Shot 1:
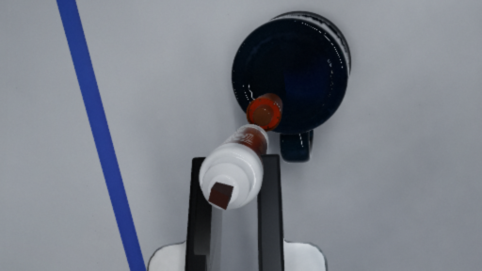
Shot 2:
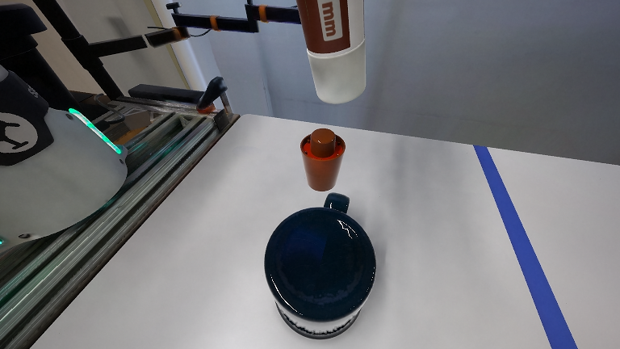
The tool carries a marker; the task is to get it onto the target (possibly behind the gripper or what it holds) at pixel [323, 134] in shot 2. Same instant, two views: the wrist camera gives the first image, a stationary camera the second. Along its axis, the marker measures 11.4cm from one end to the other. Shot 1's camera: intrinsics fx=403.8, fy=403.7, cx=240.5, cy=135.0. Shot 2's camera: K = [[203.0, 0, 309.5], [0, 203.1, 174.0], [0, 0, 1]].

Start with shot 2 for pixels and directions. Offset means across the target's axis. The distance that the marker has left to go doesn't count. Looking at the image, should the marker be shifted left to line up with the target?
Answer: Yes

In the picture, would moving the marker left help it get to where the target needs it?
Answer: Yes

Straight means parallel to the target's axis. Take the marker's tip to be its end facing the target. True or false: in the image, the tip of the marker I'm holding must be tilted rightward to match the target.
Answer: False

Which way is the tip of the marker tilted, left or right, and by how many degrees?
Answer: Right, 11 degrees

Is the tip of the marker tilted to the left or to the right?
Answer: The tip is tilted to the right.

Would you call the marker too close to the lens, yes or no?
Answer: No

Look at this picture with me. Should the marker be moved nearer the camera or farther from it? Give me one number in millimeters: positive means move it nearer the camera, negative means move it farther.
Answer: +7.5 mm

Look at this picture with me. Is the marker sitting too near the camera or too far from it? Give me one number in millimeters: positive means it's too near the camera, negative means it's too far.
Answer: -7.5 mm

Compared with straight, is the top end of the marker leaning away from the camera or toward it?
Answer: Toward

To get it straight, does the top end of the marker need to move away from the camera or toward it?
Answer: Away

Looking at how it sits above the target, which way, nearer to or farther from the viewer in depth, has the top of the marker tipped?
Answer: Toward the viewer
